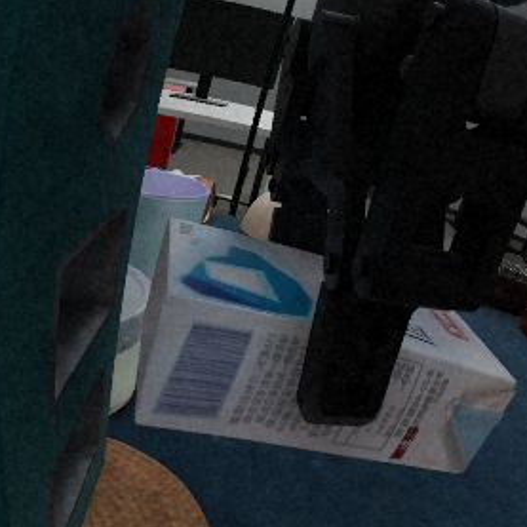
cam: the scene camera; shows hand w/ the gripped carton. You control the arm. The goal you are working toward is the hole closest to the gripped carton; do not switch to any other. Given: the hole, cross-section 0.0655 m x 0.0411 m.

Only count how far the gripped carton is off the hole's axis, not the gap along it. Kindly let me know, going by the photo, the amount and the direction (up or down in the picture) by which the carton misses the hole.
Down, 1.0 mm
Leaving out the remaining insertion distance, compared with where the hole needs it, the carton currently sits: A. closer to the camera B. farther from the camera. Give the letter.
A
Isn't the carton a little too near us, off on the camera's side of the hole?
Yes
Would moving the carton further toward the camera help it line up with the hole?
No
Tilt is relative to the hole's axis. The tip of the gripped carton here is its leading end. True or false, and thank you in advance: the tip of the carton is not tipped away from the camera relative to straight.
True
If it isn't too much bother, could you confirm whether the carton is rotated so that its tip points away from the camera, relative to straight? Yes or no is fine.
No
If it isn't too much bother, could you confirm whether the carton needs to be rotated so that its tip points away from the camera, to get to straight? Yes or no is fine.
Yes
